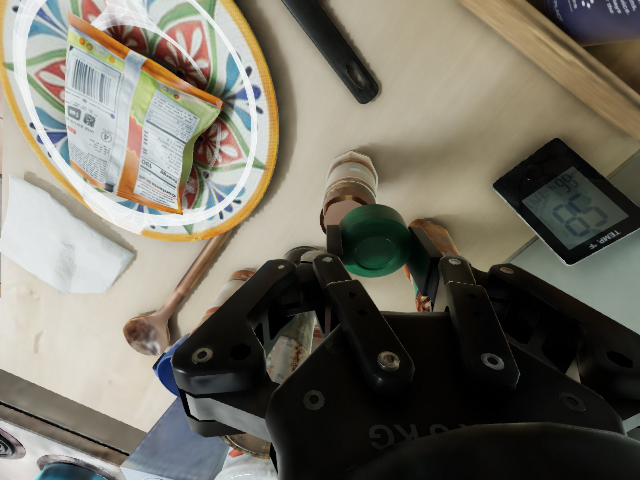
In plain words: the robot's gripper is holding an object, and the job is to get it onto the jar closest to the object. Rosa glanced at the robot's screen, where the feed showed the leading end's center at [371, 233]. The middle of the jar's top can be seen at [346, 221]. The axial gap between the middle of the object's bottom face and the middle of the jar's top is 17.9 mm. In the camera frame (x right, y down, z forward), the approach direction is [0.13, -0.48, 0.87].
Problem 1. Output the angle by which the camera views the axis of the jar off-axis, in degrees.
25.2
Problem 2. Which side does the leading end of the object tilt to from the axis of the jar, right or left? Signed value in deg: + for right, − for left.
-6.0
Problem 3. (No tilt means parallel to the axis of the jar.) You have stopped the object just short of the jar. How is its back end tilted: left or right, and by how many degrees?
Right, 6.0°
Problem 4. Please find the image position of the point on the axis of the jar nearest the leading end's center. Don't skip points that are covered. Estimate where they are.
[344, 234]
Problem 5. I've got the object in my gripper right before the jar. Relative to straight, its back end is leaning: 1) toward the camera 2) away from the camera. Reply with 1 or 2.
2
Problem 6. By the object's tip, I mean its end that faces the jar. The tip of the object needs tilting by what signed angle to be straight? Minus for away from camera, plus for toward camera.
-8.2°
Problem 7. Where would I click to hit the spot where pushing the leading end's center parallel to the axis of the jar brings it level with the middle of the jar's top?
[370, 220]
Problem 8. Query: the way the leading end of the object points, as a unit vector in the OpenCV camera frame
[0.02, -0.60, 0.80]
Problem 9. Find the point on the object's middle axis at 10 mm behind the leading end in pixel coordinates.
[373, 244]
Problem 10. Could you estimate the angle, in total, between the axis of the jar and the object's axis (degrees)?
10.1
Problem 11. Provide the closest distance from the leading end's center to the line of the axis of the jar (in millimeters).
15.4
